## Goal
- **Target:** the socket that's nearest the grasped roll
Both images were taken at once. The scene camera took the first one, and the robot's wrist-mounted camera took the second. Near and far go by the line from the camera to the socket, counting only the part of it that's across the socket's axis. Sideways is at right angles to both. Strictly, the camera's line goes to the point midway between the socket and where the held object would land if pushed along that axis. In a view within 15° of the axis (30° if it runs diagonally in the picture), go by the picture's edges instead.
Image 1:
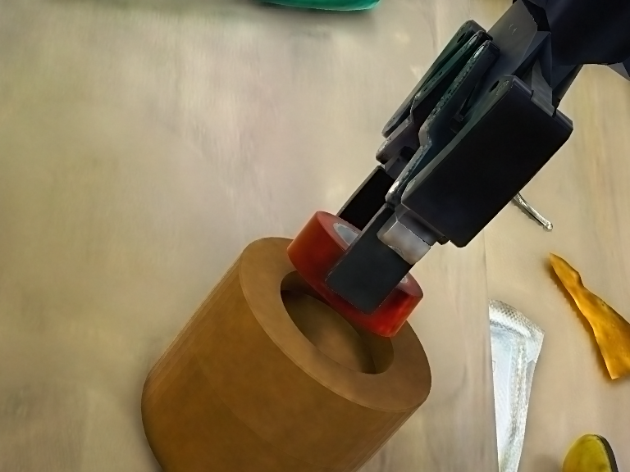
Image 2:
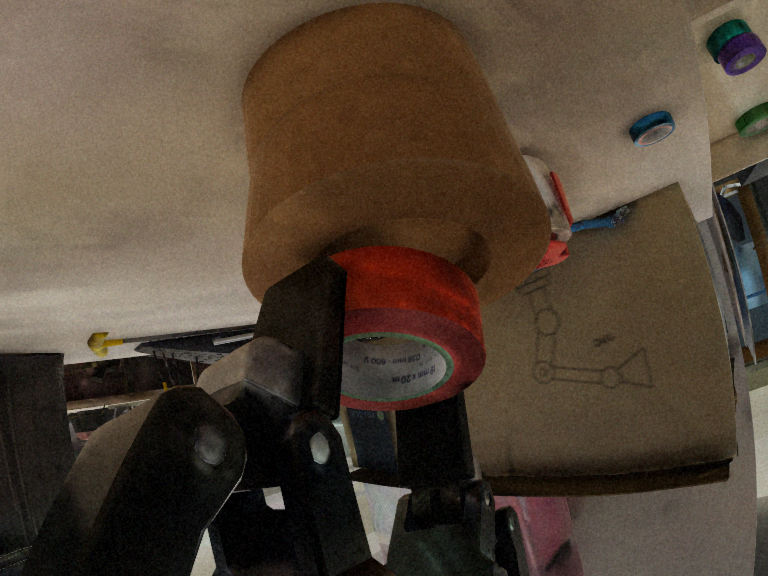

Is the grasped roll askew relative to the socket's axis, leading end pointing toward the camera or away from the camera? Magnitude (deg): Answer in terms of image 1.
Toward, 15 deg

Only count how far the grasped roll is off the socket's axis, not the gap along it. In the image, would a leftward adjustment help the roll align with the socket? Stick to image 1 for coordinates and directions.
No

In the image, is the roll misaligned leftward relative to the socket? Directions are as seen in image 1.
Yes
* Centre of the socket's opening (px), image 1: [337, 320]
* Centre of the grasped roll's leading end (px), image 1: [340, 291]
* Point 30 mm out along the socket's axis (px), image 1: [384, 267]
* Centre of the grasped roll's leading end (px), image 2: [385, 312]
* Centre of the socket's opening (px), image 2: [401, 274]
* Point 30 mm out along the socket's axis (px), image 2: [417, 374]
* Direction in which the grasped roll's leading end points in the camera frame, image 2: [-0.01, -0.75, 0.66]
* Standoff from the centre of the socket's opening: 10.2 mm
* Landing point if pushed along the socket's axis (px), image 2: [380, 281]
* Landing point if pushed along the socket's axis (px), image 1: [324, 309]

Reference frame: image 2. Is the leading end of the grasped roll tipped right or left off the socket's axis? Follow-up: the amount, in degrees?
Right, 5 deg

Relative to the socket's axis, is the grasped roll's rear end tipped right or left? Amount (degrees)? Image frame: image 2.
Left, 5 deg
